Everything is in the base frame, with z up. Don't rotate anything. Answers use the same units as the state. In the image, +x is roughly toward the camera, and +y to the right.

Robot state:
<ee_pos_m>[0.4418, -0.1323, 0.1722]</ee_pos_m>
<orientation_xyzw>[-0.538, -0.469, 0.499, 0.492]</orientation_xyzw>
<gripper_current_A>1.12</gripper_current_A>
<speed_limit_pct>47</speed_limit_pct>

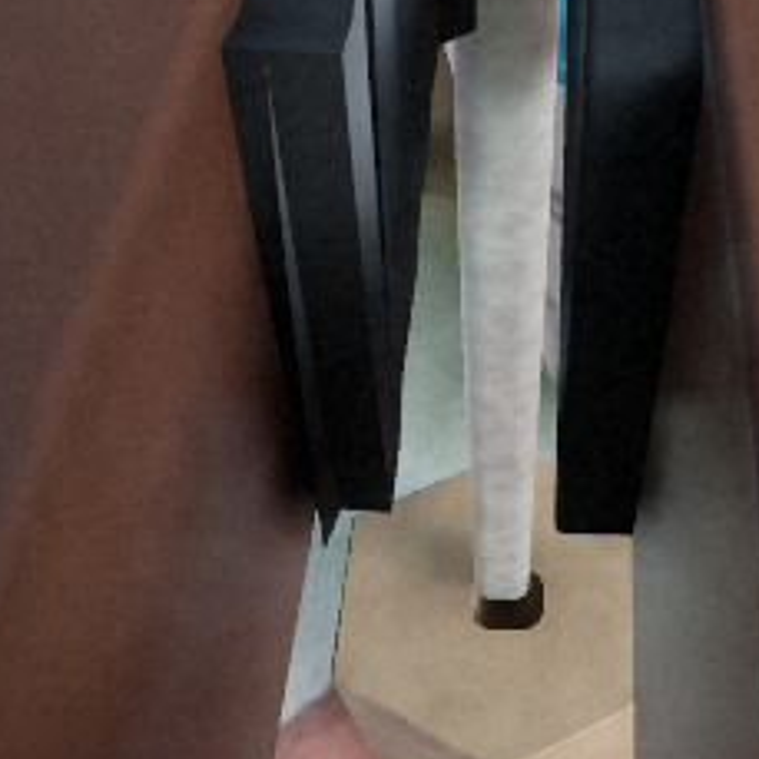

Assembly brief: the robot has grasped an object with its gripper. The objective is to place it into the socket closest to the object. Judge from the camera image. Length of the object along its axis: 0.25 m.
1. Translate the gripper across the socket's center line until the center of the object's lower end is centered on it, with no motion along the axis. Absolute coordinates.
[0.4426, -0.1320, 0.1722]

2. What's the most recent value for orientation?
[-0.538, -0.469, 0.499, 0.492]
